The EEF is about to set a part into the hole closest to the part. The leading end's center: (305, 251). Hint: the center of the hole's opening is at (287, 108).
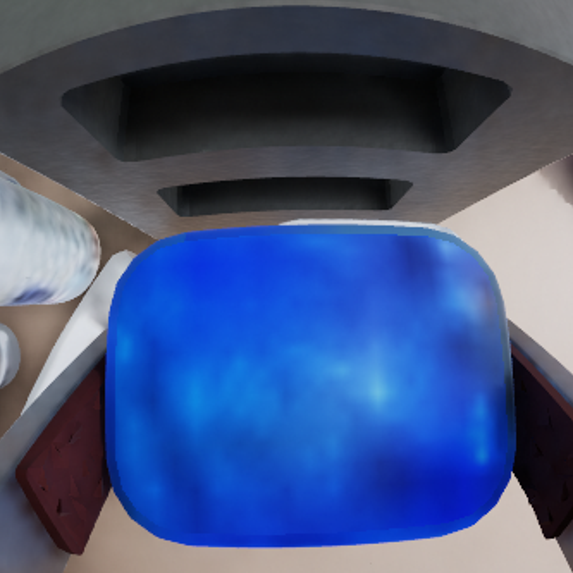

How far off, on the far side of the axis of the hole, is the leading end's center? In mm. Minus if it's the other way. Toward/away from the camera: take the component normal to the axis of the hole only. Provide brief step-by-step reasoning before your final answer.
Leading end at (305, 251), hole at (287, 108)
Gap along the axis ≈ 22.9 mm
Pushed straight in, it lands at (300, 141)
Its miss has a component of 33.8 px to the far side
Scale that way ≈ 2.51 px/mm
Offset = 33.8 / 2.51 = 13.5 mm
Answer: 13.5

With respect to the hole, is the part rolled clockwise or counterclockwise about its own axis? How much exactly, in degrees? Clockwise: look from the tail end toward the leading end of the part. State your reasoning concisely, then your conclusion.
Across its leading end, its midline runs from (171, 260) to (436, 254)
Matched to the hole, that would run from (170, 258) to (434, 255)
So it's rolled about 2° counterclockwise
Answer: counterclockwise, 2 degrees

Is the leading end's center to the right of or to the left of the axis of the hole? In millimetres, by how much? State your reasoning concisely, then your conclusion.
Leading end at (305, 251), hole at (287, 108)
Gap along the axis ≈ 22.9 mm
Pushed straight in, it lands at (300, 141)
Its miss has a component of 11.0 px right
Scale that way ≈ 5.65 px/mm
Offset = 11.0 / 5.65 = 1.9 mm
Answer: right, 1.9 mm

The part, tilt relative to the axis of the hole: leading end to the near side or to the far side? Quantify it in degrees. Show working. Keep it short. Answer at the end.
If it were straight, the part would be seen about 80° from end-on
It's seen about 66° from end-on
Its tail end leans 80 - 66 = 14° to the near side, so its leading end points to the far side
Answer: far side, 14 degrees

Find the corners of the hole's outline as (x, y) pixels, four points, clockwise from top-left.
(46, 97), (525, 88), (448, 156), (123, 164)

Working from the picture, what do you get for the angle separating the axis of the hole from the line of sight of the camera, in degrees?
58 degrees

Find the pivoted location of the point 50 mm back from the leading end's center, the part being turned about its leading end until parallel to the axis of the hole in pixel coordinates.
(312, 502)
